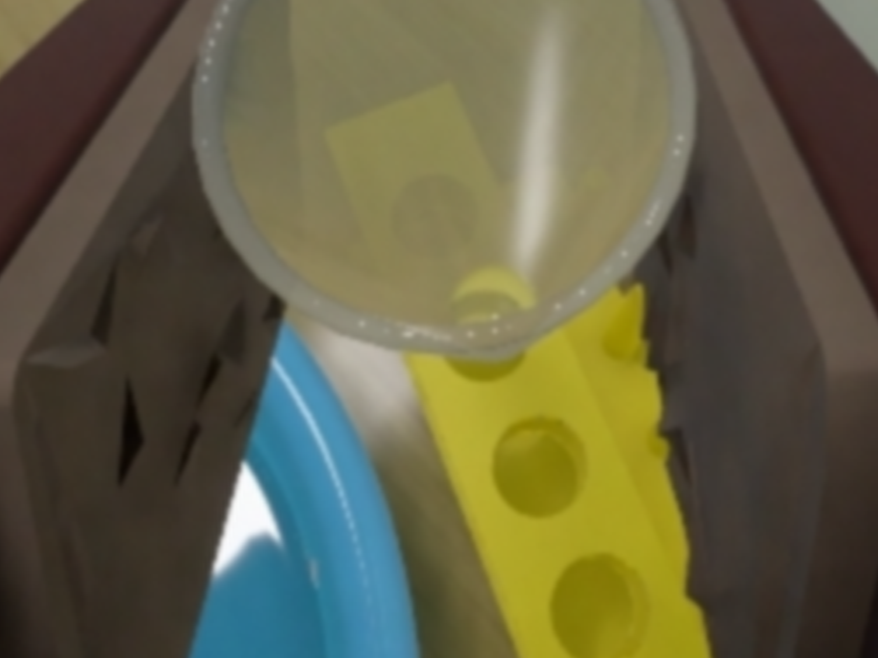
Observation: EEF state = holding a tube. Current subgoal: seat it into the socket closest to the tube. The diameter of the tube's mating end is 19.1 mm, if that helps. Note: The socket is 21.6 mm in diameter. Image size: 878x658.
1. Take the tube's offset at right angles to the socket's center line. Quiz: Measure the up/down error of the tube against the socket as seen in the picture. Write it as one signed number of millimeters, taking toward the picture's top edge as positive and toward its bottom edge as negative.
-2.6 mm
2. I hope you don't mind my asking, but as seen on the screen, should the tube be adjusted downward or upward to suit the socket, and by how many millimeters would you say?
Upward, 2.6 mm
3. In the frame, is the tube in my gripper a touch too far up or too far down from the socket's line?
down
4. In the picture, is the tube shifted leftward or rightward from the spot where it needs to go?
It's shifted rightward.
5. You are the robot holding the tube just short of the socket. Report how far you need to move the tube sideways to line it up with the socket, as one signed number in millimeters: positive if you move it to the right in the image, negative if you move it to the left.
-1.7 mm
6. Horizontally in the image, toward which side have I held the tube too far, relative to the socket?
The right.
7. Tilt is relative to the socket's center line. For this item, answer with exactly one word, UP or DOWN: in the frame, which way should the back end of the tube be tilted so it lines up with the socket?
UP
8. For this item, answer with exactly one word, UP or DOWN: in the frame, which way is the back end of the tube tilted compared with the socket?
DOWN
